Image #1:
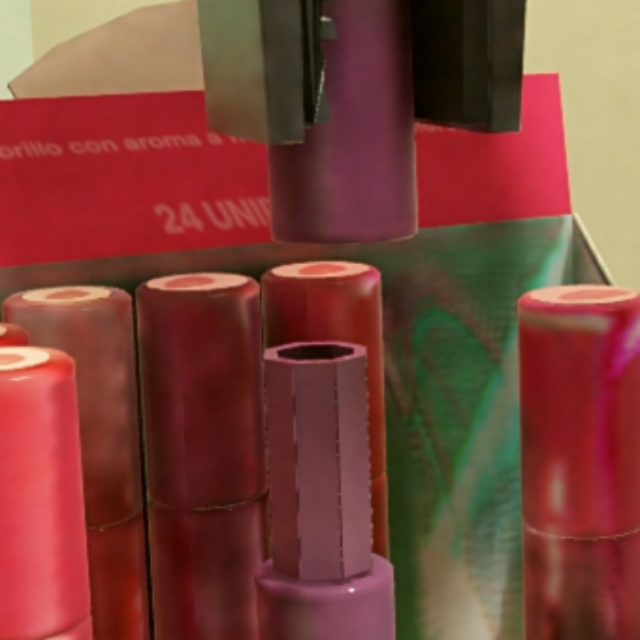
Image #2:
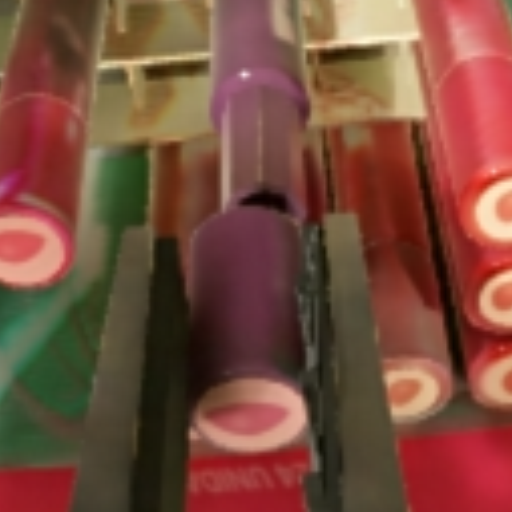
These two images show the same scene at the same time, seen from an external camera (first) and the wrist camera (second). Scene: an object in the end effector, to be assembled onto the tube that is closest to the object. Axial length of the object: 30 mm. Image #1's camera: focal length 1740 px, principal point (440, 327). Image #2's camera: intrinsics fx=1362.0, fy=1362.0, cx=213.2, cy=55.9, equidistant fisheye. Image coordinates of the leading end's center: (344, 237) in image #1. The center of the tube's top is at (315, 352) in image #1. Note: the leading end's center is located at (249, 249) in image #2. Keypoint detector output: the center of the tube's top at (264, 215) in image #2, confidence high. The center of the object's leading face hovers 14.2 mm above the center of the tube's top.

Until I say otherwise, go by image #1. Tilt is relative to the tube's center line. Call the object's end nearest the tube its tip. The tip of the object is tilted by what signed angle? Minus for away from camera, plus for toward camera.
+3°

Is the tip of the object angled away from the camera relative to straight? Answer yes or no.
no

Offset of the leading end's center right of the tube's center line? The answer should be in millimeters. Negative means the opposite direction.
+4

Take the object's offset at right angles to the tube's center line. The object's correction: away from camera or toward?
Away from the camera.

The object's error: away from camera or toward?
Toward the camera.

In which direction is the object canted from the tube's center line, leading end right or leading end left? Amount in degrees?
0 deg

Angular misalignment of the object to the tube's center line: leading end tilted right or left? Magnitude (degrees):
0 deg
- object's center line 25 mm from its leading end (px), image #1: (335, 17)
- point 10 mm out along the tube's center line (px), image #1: (312, 269)
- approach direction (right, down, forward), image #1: [0.02, 0.98, 0.19]
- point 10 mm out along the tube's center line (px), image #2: (265, 259)
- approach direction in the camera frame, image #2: [0.01, -0.54, 0.84]
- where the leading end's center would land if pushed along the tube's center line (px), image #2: (248, 186)
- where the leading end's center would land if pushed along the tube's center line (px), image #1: (348, 358)
